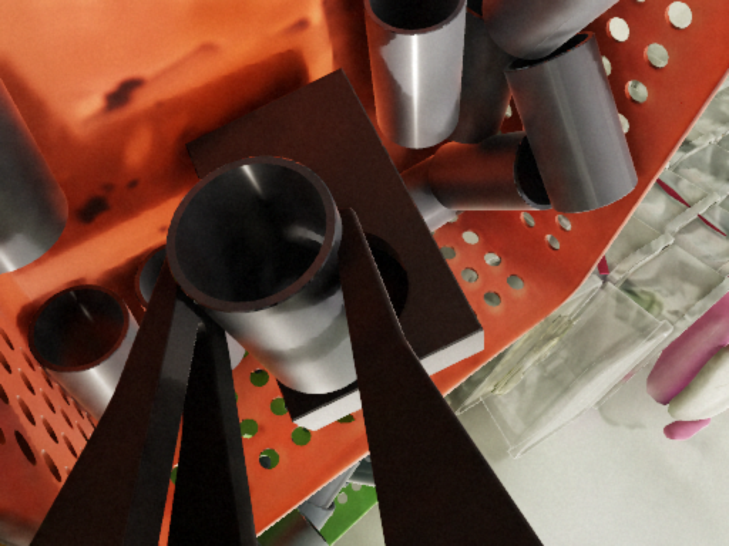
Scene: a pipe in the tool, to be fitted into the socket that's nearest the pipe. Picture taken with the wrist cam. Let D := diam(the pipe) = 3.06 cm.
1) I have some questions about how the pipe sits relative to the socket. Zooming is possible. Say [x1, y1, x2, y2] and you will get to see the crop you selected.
[60, 116, 490, 546]
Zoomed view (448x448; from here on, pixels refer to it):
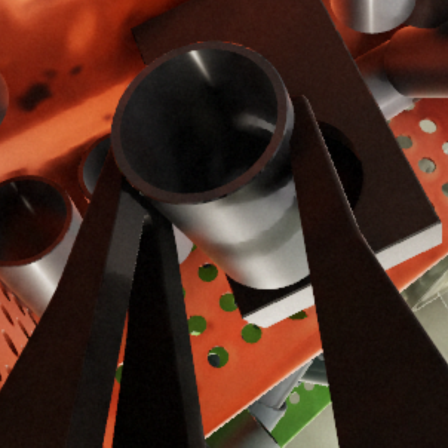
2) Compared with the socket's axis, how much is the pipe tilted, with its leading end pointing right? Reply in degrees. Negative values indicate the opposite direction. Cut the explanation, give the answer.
-1
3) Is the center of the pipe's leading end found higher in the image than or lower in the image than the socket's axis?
lower
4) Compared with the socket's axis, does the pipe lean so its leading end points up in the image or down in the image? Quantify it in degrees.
5 degrees down
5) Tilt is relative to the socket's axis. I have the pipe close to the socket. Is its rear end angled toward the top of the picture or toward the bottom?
Top
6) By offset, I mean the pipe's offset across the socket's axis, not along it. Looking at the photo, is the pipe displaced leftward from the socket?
Yes
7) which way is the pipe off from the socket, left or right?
left
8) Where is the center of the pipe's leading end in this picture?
x=271, y=226
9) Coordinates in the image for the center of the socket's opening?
x=297, y=178
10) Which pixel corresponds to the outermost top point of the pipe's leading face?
x=273, y=167
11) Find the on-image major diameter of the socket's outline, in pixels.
131
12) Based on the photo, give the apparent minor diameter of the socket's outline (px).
121
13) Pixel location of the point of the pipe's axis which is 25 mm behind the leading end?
x=244, y=186
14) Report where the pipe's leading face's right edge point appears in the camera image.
x=334, y=223
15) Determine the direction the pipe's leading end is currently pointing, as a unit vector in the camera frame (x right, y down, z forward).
[0.16, 0.41, 0.90]
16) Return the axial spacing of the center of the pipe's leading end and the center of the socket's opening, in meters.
0.006
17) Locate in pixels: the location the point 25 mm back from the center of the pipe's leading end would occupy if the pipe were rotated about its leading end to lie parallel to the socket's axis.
x=241, y=196
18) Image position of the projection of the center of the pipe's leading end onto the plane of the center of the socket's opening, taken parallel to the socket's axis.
x=277, y=232
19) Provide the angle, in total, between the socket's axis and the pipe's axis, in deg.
5
